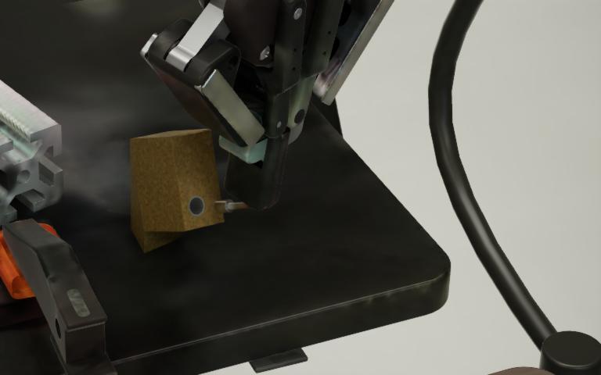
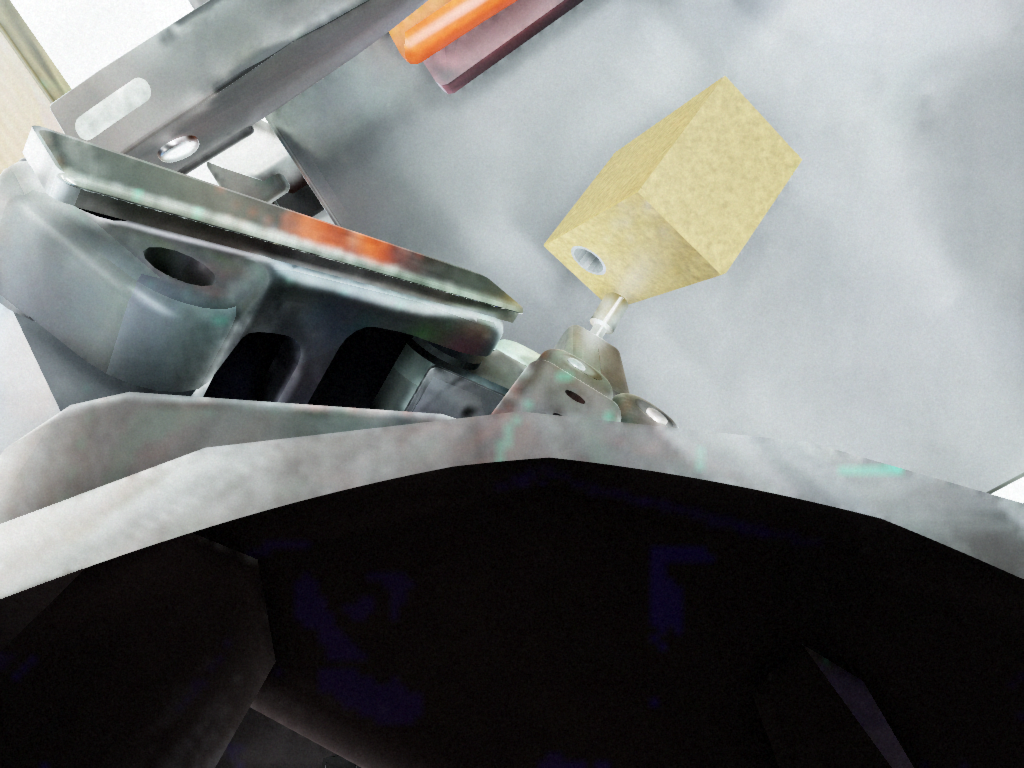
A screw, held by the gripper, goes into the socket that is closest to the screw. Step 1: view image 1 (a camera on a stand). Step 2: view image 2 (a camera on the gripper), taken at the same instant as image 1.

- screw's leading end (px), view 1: x=218, y=206
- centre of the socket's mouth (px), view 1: x=196, y=206
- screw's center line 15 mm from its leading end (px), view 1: x=242, y=205
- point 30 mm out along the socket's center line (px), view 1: x=241, y=205
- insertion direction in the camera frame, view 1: [-0.65, 0.01, 0.76]
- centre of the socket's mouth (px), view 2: x=588, y=260
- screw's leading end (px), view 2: x=617, y=299
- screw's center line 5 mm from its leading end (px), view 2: x=606, y=318
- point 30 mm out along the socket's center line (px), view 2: x=505, y=371
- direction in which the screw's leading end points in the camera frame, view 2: [0.52, -0.81, 0.27]
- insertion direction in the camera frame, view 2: [0.57, -0.77, 0.28]
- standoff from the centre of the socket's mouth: 0.8 mm
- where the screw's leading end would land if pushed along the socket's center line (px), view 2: x=619, y=296
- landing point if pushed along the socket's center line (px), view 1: x=217, y=206
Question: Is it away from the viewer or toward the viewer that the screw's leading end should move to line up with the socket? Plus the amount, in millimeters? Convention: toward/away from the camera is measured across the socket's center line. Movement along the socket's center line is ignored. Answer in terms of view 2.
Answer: toward, 5.0 mm
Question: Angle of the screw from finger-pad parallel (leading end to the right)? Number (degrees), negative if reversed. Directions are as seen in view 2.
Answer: 3
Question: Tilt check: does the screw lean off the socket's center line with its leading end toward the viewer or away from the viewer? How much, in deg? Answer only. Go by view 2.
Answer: toward, 1 degree
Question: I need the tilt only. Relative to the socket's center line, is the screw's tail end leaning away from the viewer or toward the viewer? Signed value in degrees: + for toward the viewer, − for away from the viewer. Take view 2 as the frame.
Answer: -1
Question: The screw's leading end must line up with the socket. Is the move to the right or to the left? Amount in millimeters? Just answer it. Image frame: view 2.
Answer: left, 9.8 mm
